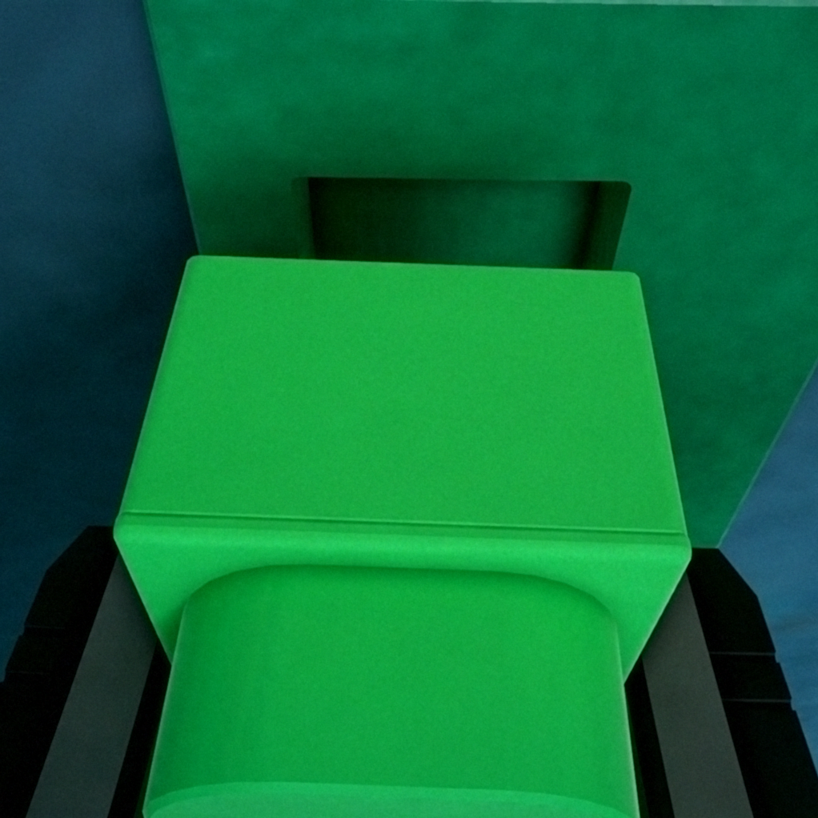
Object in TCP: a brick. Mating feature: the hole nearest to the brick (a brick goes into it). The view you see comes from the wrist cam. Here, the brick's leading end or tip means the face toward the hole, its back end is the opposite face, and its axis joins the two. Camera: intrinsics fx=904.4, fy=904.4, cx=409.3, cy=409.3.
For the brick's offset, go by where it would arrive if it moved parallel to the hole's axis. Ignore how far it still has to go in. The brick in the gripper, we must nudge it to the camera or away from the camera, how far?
Away from the camera, 16.2 mm.
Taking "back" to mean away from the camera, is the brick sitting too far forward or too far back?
too far forward
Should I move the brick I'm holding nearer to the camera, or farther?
I should move it farther.
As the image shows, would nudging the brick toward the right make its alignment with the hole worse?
No
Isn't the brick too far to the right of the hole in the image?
No
